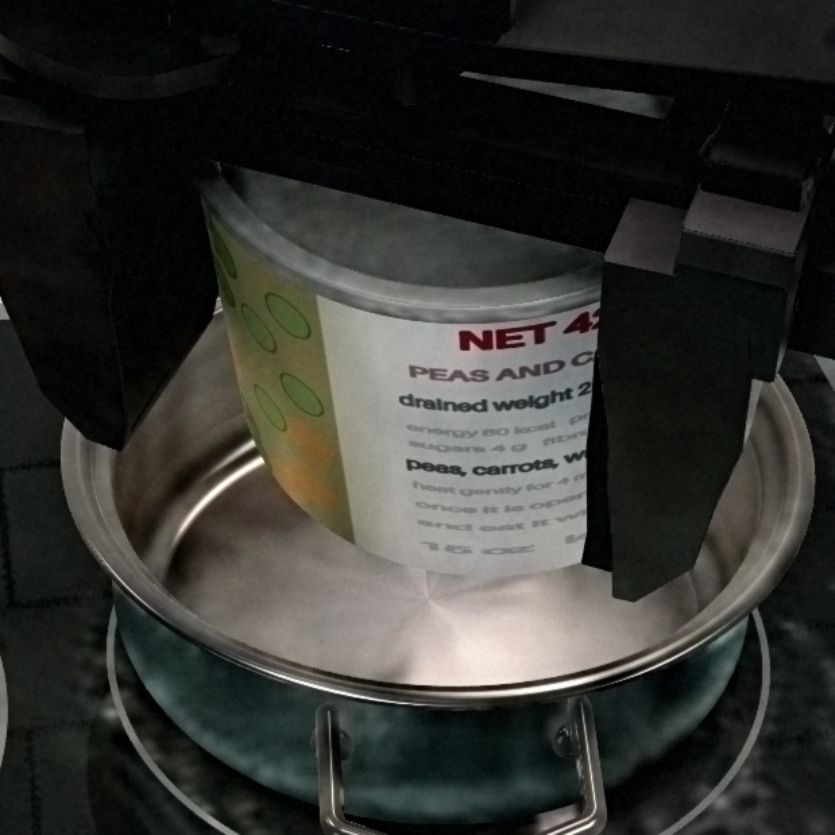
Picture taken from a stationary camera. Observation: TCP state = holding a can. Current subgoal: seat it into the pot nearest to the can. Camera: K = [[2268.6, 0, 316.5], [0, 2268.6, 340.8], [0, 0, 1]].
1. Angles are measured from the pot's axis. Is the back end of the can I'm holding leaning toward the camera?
Yes.
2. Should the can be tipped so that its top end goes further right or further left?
right
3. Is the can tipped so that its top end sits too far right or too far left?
left
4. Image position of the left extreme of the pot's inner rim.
(89, 410)
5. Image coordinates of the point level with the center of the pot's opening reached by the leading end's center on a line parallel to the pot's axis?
(485, 441)
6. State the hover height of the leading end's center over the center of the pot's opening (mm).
14 mm
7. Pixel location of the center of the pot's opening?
(436, 431)
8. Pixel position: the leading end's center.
(491, 358)
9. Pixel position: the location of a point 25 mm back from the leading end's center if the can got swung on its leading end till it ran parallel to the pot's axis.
(501, 197)
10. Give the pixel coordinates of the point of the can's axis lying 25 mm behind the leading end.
(483, 237)
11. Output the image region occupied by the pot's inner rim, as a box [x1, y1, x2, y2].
[87, 237, 787, 680]
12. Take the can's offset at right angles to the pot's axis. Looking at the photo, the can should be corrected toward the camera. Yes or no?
No
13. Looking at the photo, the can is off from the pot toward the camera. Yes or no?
Yes
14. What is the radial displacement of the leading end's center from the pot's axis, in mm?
7 mm
